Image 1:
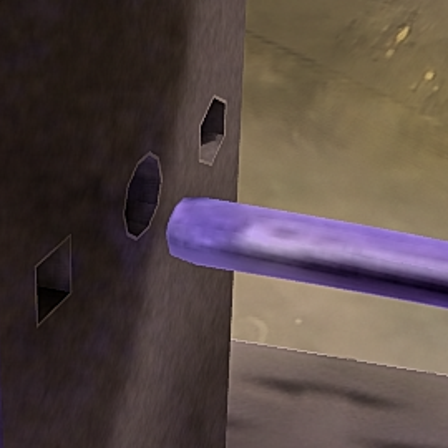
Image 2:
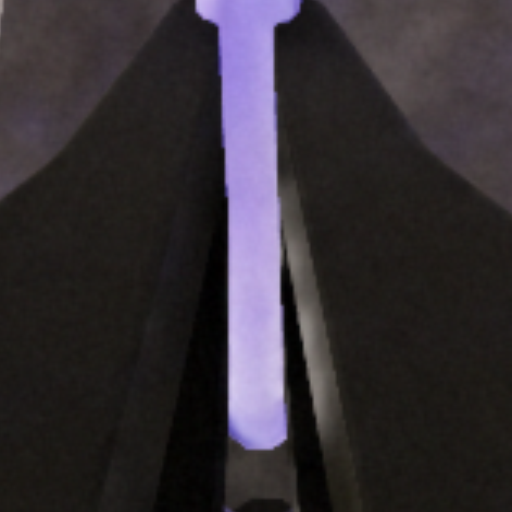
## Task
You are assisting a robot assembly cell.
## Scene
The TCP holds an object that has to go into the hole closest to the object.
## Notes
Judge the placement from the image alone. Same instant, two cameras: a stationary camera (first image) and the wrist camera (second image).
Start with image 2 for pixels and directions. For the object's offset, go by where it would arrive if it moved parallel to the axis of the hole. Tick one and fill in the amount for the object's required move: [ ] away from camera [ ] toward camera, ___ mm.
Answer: Toward camera, 2.7 mm
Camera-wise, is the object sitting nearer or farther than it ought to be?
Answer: farther
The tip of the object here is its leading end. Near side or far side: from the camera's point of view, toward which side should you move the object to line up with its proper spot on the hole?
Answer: Near side
